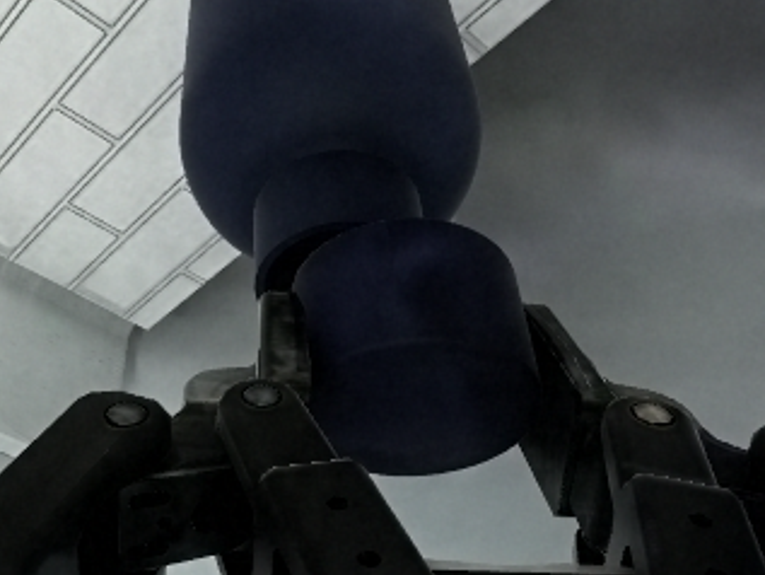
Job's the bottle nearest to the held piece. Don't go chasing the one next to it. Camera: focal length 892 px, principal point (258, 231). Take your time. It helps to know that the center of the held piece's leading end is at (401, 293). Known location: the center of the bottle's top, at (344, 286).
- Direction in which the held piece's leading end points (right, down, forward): [0.02, -0.72, 0.69]
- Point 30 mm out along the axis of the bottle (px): (356, 410)
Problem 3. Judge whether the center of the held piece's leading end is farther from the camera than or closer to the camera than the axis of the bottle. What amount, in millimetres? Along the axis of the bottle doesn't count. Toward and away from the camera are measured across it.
Closer, 6 mm
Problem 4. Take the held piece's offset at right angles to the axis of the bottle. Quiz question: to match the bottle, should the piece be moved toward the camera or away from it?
Away from it
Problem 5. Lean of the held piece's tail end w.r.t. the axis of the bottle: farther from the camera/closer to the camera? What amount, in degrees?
Farther, 1.3 degrees
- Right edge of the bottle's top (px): (435, 275)
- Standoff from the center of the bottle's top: 8 mm
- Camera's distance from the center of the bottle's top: 18.3 cm
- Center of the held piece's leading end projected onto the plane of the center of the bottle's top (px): (396, 260)
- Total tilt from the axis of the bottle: 2.2 degrees
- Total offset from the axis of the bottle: 12 mm
